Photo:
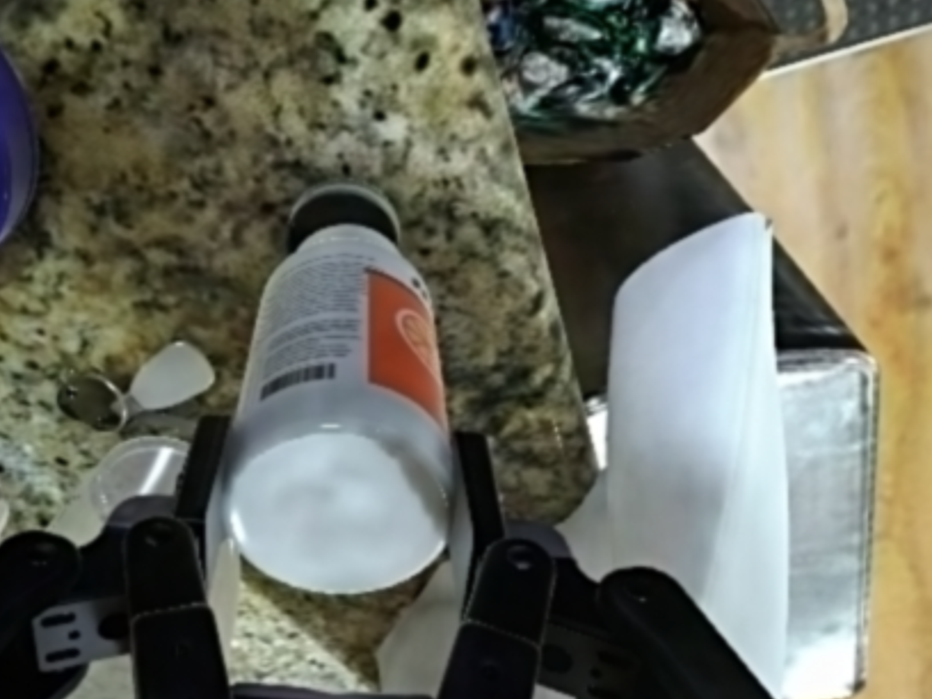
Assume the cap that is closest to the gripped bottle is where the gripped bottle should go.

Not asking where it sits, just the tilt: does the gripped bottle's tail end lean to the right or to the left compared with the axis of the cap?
Right

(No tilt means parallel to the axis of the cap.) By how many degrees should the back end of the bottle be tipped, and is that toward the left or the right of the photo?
3°, toward the left.

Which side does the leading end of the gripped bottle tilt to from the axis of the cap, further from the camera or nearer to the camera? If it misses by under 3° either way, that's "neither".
neither

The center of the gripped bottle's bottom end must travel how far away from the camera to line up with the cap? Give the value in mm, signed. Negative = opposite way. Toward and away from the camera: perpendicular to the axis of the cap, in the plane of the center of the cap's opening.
4.0

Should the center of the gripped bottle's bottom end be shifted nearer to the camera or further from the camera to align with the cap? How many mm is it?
4.0 mm further

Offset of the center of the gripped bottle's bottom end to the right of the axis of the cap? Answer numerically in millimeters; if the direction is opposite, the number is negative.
3.7

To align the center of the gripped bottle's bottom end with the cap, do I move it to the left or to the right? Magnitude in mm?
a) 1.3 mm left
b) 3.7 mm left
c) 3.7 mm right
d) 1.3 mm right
b

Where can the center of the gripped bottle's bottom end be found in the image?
(347, 277)

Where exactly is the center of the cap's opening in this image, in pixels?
(341, 245)

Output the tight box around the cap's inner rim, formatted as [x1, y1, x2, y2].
[288, 196, 394, 291]

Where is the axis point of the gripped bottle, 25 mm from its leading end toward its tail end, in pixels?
(345, 319)

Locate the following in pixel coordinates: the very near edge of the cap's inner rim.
(349, 196)

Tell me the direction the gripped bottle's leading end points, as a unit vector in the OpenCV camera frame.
[0.04, -0.51, 0.86]

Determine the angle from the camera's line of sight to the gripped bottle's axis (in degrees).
29

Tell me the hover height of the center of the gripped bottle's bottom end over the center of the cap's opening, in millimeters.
28.5

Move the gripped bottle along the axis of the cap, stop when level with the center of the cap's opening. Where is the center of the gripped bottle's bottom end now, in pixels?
(353, 236)

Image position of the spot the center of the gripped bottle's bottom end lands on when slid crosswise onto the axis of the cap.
(334, 286)
